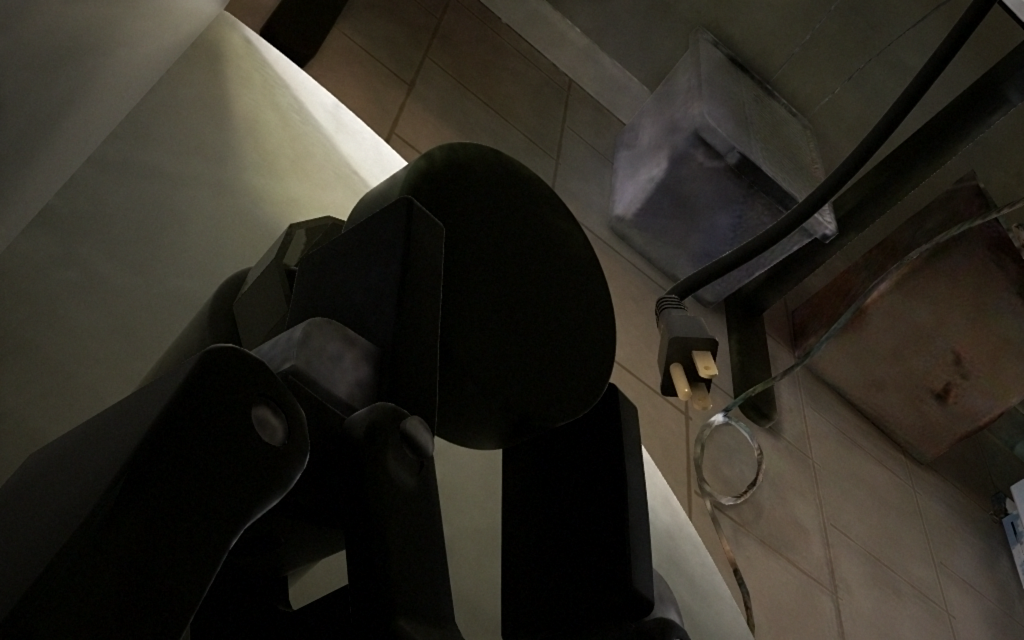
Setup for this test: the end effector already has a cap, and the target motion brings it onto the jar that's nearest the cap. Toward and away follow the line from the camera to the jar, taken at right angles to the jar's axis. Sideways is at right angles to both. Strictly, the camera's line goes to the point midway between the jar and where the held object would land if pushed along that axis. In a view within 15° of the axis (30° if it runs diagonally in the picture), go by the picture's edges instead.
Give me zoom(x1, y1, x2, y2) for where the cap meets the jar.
zoom(190, 120, 640, 570)
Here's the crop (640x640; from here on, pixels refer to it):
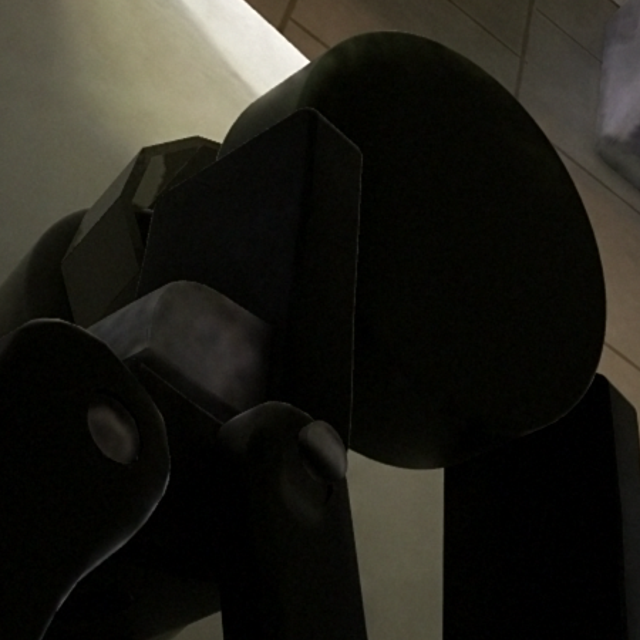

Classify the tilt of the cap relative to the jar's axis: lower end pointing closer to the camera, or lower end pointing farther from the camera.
farther

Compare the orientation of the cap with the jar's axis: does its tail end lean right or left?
right

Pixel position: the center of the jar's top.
(273, 272)

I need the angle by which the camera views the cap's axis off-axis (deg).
49

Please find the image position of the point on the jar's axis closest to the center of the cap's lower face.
(315, 228)

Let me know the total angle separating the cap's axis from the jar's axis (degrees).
17
